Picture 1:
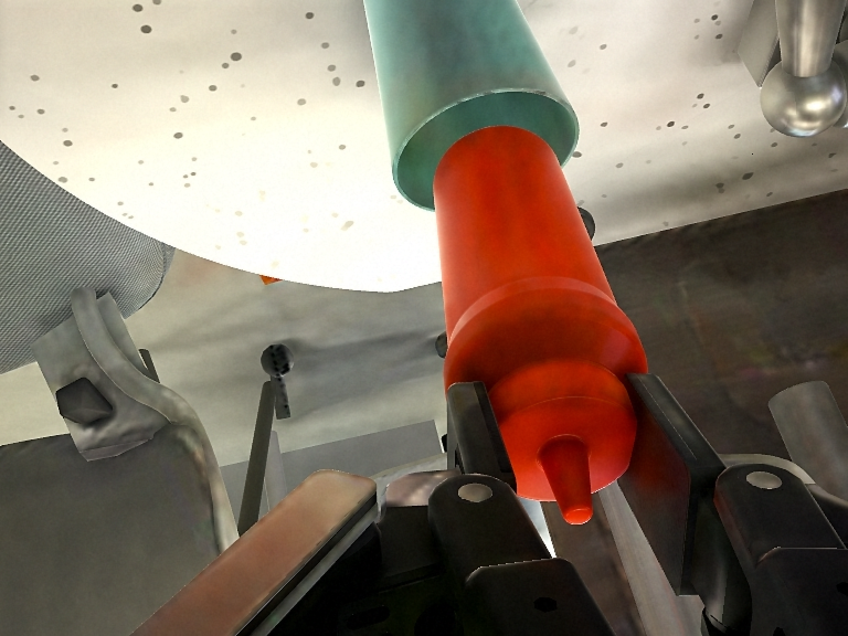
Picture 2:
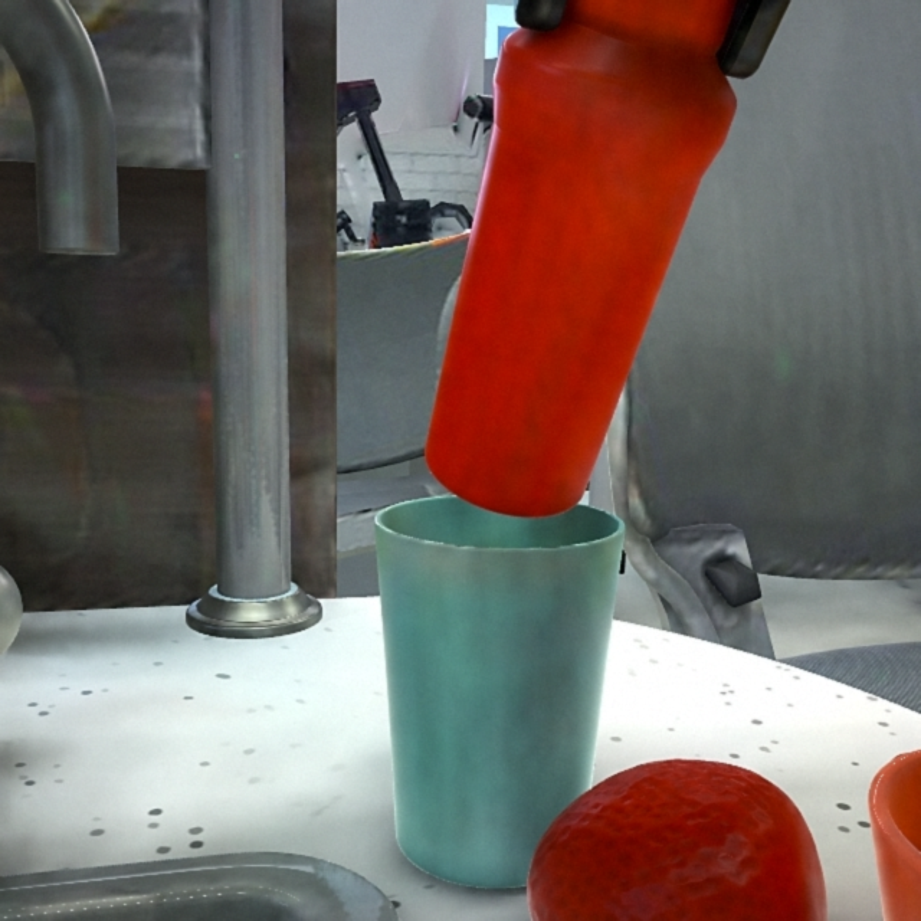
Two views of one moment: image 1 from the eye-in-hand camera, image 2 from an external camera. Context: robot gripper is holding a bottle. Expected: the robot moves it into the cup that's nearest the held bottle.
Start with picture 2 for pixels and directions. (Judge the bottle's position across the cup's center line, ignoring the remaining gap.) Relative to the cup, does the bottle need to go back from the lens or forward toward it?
Back from the lens, 2.1 mm.
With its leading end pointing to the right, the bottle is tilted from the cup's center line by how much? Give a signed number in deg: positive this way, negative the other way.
-13
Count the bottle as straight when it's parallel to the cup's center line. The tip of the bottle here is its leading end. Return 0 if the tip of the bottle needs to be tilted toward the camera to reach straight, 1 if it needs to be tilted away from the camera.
0
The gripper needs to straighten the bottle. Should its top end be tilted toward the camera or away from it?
away
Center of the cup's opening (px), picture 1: [486, 156]
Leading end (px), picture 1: [496, 180]
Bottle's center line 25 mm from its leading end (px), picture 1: [510, 237]
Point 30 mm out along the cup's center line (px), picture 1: [519, 255]
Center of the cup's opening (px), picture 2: [499, 518]
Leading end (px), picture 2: [503, 474]
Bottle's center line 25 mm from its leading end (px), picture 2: [537, 356]
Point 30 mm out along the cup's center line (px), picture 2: [503, 363]
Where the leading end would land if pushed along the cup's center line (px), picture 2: [502, 521]
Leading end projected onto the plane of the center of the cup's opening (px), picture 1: [486, 151]
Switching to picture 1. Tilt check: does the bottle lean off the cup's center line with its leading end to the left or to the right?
Right
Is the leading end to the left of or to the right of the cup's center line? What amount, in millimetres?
0.4 mm right
